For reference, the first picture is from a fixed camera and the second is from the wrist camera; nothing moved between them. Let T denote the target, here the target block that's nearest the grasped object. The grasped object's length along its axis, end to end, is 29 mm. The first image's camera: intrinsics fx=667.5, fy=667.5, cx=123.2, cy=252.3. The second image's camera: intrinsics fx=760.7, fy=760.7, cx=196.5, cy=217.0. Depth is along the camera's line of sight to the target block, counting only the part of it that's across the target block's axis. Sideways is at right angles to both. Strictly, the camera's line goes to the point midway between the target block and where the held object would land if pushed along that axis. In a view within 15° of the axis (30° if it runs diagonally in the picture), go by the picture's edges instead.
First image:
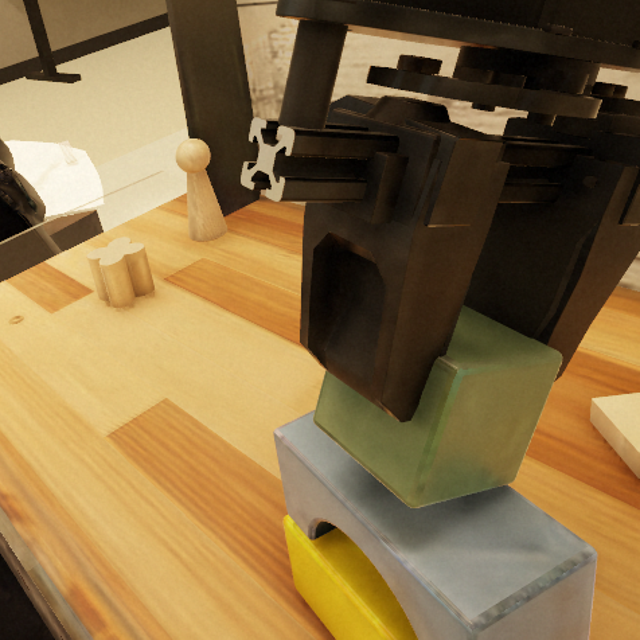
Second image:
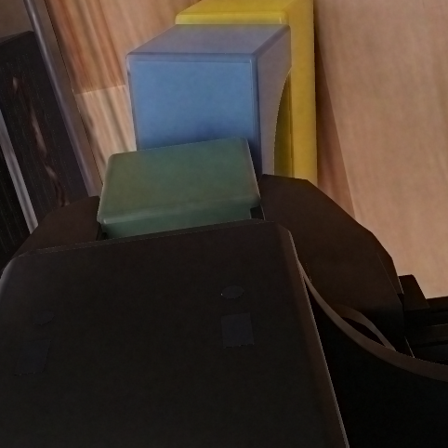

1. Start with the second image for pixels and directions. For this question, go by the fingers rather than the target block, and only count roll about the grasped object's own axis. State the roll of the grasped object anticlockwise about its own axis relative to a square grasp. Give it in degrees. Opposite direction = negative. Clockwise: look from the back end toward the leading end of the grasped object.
-1
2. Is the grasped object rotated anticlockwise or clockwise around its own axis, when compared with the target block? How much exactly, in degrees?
anticlockwise, 3 degrees
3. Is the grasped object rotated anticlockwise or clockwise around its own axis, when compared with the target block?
anticlockwise
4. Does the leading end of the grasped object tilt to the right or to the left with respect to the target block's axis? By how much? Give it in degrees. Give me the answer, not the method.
left, 18 degrees
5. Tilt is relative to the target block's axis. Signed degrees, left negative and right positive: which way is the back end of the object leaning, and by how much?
+18°
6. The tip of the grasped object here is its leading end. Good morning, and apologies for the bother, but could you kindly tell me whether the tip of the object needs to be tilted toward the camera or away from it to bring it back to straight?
Toward
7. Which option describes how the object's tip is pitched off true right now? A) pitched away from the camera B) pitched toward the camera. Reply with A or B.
A
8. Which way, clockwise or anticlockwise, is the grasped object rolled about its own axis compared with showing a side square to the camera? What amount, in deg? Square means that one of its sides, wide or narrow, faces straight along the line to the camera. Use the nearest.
anticlockwise, 6 degrees
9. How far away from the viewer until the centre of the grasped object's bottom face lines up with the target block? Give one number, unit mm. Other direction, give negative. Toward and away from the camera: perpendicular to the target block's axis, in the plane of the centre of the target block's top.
-0.2
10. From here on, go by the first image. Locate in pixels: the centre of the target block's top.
(409, 478)
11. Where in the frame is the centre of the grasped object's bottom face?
(408, 453)
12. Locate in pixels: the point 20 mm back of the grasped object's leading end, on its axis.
(436, 367)
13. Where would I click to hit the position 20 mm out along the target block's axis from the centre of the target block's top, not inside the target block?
(403, 404)
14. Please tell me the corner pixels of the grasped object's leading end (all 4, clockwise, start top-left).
(308, 423), (406, 406), (516, 485), (410, 513)
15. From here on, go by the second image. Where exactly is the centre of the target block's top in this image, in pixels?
(198, 188)
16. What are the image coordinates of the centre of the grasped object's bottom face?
(186, 203)
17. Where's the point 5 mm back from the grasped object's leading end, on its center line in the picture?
(186, 214)
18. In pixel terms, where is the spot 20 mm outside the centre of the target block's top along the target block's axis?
(163, 228)
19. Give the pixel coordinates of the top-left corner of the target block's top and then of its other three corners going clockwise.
(122, 53), (256, 55), (267, 311), (151, 295)
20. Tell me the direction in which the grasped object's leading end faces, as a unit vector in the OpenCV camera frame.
[-0.03, -0.46, 0.89]
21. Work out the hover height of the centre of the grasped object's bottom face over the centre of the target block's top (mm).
7.4 mm
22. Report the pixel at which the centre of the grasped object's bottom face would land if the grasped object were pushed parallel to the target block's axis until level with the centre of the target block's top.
(198, 189)
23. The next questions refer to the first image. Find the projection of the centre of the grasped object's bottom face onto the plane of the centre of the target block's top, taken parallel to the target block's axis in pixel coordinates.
(409, 479)
